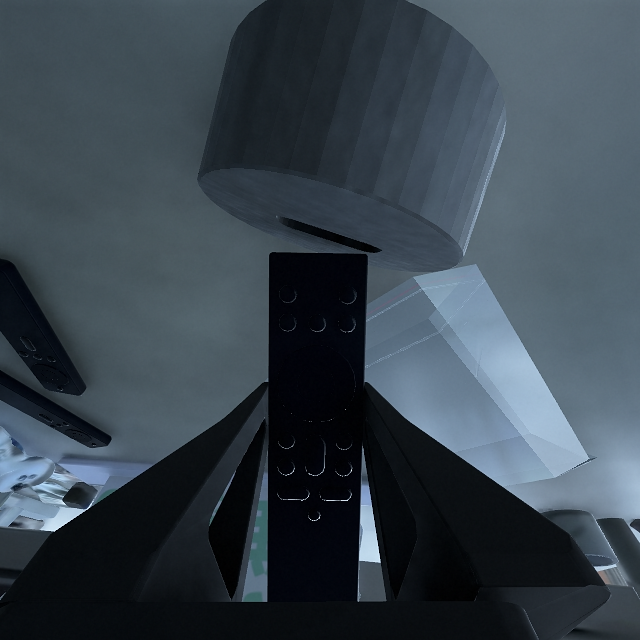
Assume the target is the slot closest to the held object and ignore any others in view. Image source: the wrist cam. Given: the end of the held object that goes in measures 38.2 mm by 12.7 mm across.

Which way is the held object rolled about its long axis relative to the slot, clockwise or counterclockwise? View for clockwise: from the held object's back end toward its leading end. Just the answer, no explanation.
Counterclockwise

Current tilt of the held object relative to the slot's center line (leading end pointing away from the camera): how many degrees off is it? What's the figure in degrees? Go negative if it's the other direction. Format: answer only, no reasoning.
1

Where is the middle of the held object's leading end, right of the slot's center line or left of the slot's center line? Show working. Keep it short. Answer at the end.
Leading end at (318, 254), slot at (329, 236)
Gap along the axis ≈ 6.4 mm
Pushed straight in, it lands at (323, 238)
Its miss has a component of 4.9 px left
Scale that way ≈ 2.61 px/mm
Offset = 4.9 / 2.61 = 1.9 mm
Answer: Left

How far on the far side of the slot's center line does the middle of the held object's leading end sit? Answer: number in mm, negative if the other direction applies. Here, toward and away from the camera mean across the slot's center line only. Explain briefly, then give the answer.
Leading end at (318, 254), slot at (329, 236)
Gap along the axis ≈ 6.4 mm
Pushed straight in, it lands at (323, 238)
Its miss has a component of 4.3 px away from the camera
Scale that way ≈ 0.57 px/mm
Offset = 4.3 / 0.57 = 7.5 mm
Answer: 7.5

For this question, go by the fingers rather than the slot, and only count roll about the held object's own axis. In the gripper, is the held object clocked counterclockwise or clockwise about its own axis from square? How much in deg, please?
0 degrees

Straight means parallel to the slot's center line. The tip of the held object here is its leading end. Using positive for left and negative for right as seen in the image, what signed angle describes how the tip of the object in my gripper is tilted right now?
15°

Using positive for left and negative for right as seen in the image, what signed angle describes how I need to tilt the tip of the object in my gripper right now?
-15°
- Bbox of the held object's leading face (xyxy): [270, 251, 367, 256]
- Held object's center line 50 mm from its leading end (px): (316, 377)
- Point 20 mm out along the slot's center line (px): (313, 288)
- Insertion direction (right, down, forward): [0.28, -0.96, -0.08]
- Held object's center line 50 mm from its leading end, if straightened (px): (284, 372)
